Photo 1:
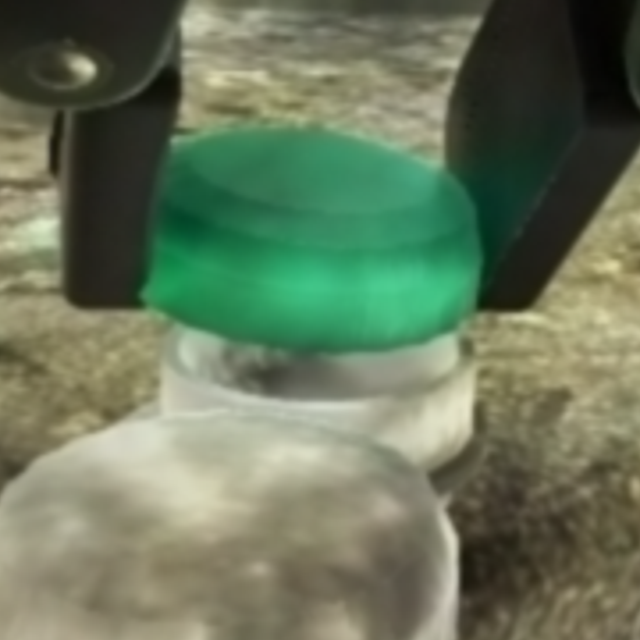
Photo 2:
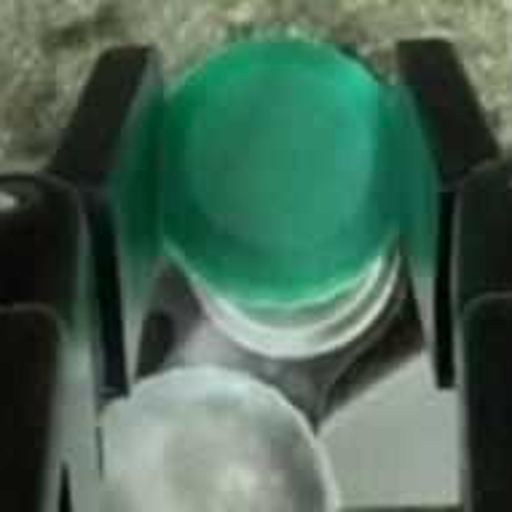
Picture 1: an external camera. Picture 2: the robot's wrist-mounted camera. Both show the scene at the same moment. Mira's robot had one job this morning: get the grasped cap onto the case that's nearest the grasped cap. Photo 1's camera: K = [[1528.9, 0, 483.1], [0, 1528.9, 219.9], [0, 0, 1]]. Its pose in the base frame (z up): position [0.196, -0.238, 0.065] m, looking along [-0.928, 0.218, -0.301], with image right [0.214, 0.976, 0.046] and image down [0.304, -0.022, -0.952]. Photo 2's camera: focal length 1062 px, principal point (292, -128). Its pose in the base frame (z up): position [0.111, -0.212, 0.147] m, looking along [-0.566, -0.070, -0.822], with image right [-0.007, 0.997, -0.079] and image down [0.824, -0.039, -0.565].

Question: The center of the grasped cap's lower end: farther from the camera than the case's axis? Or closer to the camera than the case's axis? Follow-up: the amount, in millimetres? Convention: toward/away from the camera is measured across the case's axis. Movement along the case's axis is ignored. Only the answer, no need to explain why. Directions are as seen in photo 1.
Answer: 5.5 mm farther

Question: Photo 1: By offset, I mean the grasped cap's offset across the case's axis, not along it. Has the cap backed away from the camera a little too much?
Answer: Yes

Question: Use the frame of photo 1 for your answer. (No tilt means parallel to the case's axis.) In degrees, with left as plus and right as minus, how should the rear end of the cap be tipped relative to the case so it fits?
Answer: +6°

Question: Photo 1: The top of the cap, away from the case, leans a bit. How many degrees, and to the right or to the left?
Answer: 6° to the right

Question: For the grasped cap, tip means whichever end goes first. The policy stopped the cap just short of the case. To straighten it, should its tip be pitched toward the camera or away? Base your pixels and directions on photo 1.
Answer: Its tip should be pitched toward the camera.

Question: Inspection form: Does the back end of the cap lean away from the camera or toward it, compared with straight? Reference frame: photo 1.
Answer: The back end leans 3° toward the camera.
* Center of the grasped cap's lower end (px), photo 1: (300, 276)
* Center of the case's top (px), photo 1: (320, 342)
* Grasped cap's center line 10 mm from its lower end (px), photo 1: (313, 170)
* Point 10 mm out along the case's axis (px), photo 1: (321, 232)
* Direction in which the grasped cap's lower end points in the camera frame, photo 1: [-0.15, 0.93, 0.34]
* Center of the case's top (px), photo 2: (289, 230)
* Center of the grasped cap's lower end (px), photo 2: (277, 174)
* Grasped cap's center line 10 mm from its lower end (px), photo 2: (278, 151)
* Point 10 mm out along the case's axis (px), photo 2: (282, 205)
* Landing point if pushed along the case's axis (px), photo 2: (280, 184)
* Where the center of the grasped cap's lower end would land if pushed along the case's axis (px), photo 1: (299, 319)
